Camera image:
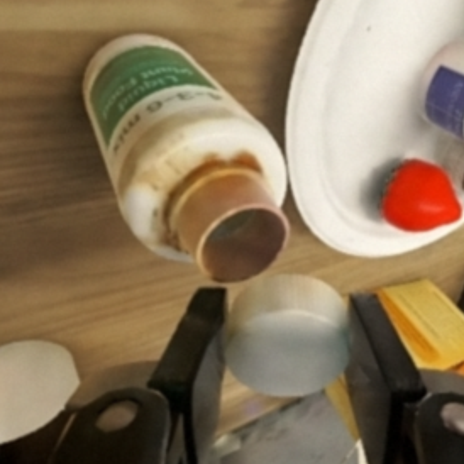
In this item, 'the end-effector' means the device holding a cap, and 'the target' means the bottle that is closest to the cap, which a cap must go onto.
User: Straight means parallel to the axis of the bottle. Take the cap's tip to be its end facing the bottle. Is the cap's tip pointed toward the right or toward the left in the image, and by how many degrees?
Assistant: Toward the right, 23°

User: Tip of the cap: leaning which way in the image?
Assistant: Right

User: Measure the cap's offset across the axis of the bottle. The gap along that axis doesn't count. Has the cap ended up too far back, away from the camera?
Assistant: Yes

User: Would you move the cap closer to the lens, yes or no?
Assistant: Yes

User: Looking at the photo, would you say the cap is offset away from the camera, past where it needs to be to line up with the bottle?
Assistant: Yes

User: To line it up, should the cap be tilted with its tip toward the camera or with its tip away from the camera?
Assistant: Tilt it 18° with its tip toward the camera.

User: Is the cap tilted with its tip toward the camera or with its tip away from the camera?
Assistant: It's tilted 18° with its tip away from the camera.
